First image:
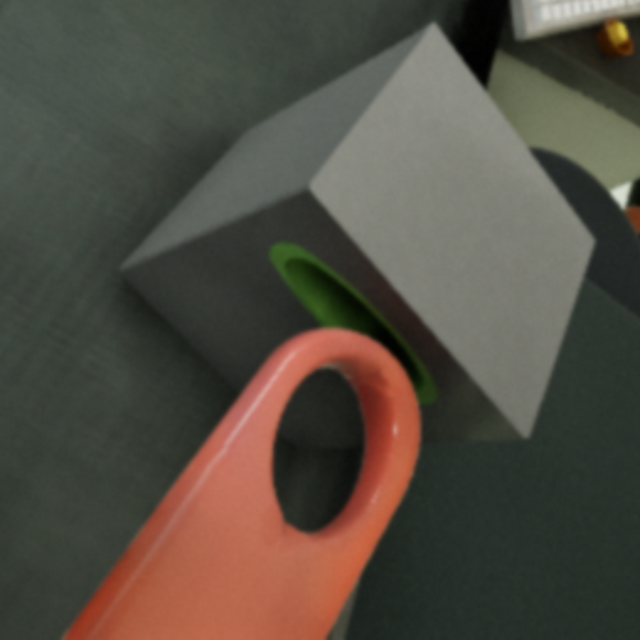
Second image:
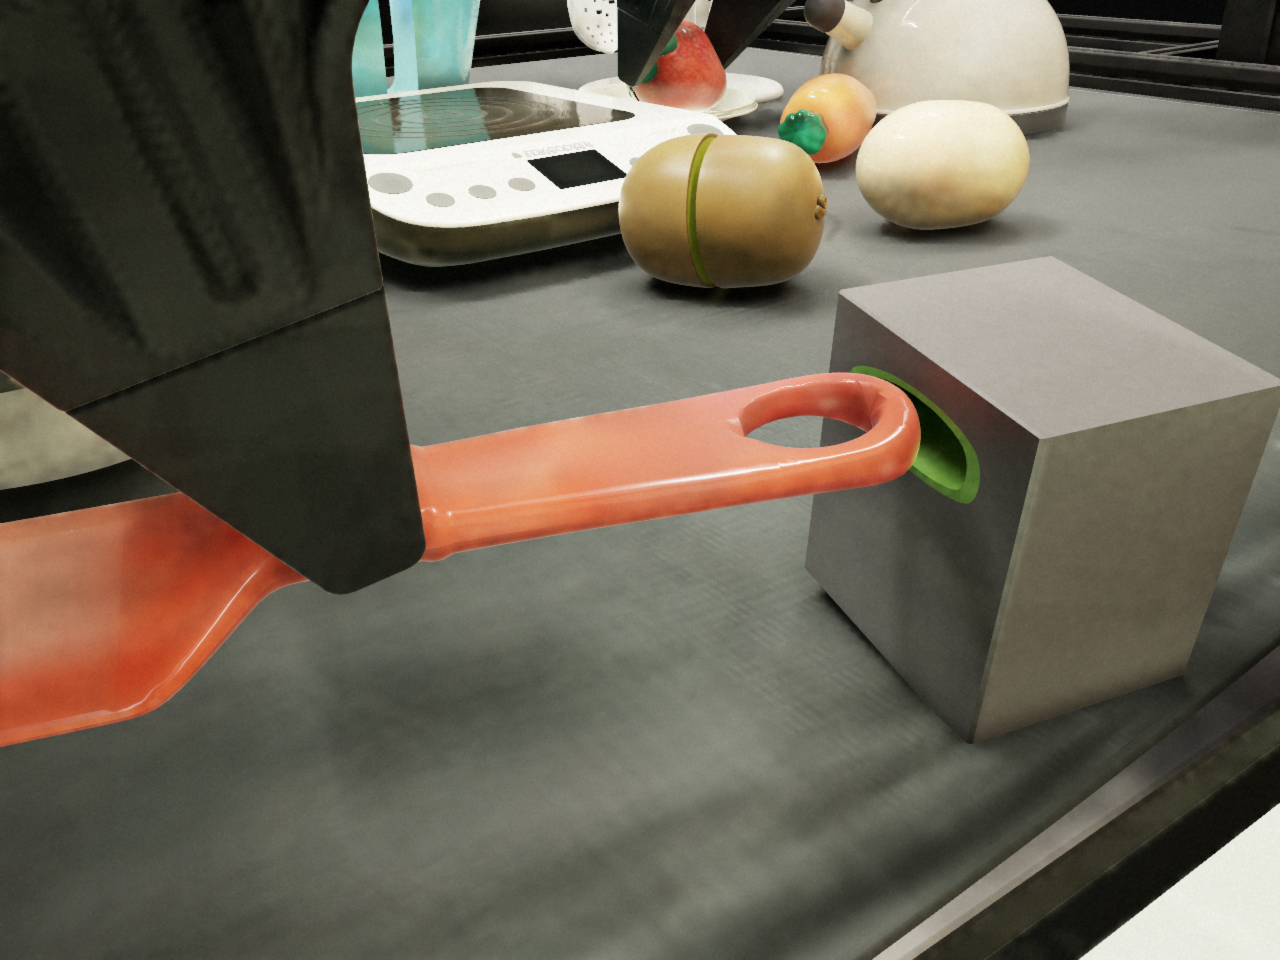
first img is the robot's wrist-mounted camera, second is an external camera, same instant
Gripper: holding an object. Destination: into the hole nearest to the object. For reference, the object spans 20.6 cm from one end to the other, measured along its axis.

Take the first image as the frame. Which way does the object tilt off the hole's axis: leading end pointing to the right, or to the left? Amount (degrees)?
Right, 1 degree
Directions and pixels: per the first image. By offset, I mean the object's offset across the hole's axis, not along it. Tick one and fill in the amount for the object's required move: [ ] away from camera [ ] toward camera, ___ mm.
Away from camera, 2.3 mm
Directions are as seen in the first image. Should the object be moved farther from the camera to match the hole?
Yes
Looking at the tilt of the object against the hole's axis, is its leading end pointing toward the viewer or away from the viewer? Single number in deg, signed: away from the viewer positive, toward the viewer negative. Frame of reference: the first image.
0
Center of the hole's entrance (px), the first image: (356, 326)
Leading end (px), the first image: (380, 356)
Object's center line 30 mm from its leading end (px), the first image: (251, 579)
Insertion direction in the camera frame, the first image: [0.43, -0.61, 0.67]
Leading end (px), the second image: (904, 412)
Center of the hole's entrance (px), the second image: (908, 426)
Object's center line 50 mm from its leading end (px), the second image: (549, 481)
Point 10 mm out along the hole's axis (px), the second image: (847, 439)
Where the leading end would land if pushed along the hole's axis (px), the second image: (925, 408)
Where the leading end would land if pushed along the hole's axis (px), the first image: (390, 336)
